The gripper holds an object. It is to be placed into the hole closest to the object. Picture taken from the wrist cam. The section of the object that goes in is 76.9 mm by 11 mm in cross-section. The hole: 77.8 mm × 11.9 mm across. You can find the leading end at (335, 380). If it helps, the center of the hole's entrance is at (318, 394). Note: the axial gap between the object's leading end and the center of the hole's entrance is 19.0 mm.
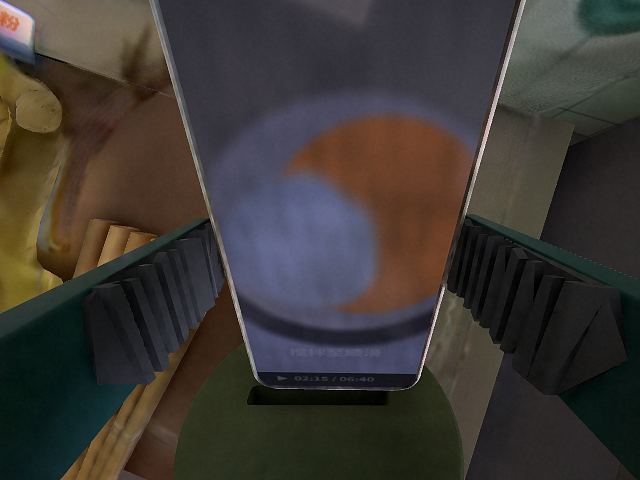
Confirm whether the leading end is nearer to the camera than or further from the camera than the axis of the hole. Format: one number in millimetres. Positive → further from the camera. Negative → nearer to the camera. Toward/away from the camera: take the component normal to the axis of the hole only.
-8.1

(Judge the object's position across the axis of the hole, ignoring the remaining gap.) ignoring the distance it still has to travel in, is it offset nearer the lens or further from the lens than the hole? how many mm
nearer the lens, 8.1 mm

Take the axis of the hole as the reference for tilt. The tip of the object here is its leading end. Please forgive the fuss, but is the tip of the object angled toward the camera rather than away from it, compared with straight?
No

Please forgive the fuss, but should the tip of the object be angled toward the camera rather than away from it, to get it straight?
Yes

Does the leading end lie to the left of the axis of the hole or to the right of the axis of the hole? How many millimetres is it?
8.9 mm right

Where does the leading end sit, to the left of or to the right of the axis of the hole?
right
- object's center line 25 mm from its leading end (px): (335, 347)
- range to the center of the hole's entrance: 15.6 cm
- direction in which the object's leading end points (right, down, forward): [0.03, 0.88, 0.48]
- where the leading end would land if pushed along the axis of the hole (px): (335, 408)
